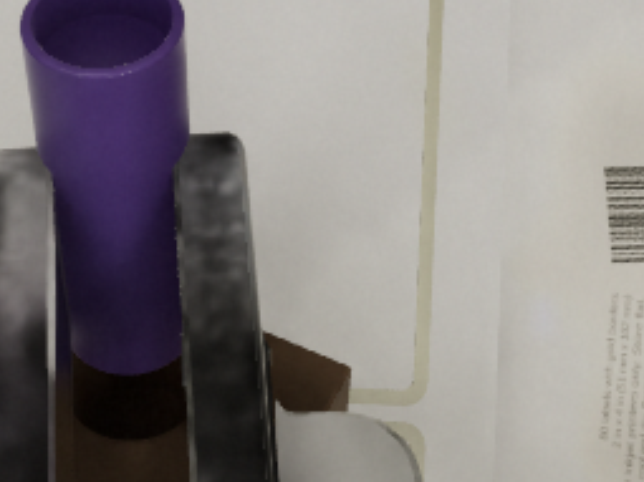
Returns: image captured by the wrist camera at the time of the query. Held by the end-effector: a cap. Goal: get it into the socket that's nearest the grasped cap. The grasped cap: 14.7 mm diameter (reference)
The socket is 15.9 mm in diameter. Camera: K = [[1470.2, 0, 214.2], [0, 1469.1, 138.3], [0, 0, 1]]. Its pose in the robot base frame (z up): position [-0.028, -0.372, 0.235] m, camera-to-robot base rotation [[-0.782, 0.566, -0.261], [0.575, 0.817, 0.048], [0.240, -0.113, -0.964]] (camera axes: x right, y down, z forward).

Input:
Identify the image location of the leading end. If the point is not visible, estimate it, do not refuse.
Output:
(130, 319)
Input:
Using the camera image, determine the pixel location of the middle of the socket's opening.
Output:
(133, 379)
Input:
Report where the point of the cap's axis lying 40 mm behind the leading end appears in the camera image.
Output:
(105, 51)
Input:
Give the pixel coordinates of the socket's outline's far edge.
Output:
(128, 322)
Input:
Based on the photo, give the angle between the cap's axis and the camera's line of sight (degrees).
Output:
36 degrees
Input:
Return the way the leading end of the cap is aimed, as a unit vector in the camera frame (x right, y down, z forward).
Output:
[0.01, 0.68, 0.73]
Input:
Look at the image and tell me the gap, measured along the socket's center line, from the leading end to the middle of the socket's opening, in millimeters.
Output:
10.6 mm
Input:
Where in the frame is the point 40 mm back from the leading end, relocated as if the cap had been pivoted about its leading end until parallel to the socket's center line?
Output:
(105, 51)
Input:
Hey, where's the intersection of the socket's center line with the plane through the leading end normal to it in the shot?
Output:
(128, 324)
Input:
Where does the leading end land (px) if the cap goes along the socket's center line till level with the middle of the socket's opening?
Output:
(135, 374)
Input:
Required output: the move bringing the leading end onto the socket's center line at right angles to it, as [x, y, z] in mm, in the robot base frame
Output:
[0.5, 0.2, 0.3]
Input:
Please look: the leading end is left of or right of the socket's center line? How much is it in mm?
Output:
Right, 0.3 mm
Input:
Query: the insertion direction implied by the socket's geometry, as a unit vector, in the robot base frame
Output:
[0.19, 0.60, -0.78]
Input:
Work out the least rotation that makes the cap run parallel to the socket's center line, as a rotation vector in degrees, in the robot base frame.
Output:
[0, 0, 0]
